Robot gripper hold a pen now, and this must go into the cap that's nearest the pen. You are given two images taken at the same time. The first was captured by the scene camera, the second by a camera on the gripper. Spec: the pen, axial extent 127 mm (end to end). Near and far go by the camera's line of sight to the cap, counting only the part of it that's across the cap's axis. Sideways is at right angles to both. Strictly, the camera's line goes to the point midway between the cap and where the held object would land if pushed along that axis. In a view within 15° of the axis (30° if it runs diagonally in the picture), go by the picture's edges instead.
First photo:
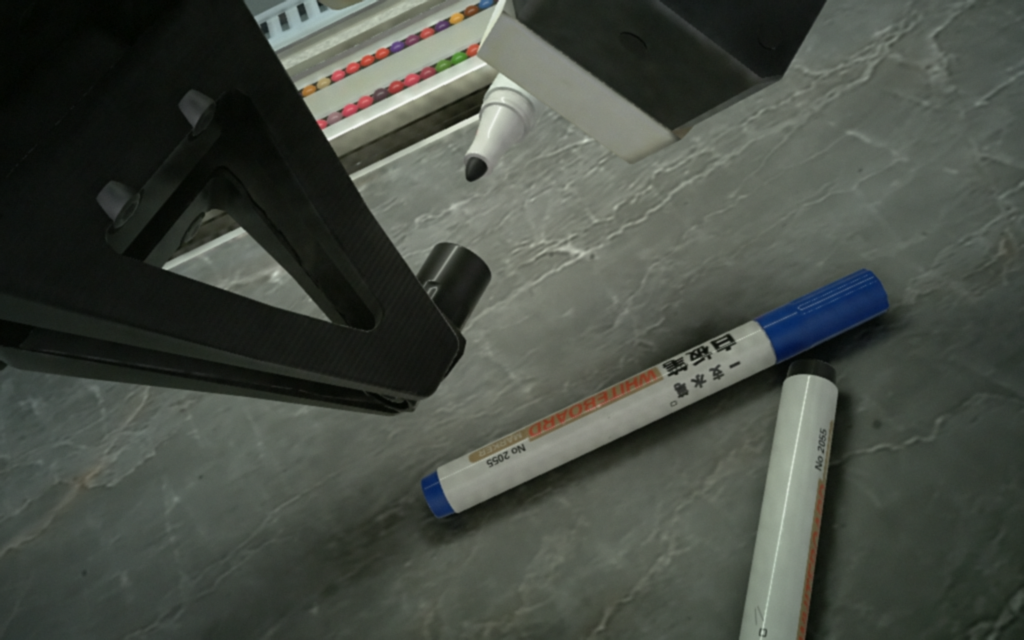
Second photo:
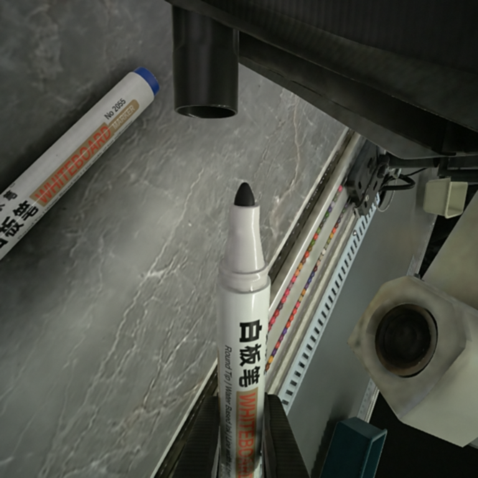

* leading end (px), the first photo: (468, 180)
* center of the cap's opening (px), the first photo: (462, 264)
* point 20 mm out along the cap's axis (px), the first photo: (502, 196)
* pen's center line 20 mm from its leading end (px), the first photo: (503, 121)
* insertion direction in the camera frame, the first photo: [-0.42, 0.78, -0.45]
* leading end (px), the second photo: (244, 182)
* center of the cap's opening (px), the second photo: (206, 112)
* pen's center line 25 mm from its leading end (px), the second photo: (243, 283)
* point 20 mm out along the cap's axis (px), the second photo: (207, 202)
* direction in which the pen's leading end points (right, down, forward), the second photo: [0.01, -0.94, -0.35]
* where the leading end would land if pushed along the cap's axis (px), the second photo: (246, 107)
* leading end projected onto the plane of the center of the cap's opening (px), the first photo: (436, 231)
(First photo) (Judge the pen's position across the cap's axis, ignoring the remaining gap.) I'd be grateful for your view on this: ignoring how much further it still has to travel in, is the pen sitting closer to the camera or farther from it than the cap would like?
closer
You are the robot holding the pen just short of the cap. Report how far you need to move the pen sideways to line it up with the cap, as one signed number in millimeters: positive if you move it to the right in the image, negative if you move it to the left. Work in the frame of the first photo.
+8.2 mm
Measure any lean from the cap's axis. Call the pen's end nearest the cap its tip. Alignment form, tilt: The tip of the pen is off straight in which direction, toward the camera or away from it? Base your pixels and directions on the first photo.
The tip is off straight by 6° toward the camera.
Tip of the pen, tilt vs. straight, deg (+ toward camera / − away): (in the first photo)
6°
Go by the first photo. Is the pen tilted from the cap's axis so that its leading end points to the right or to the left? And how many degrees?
1° right
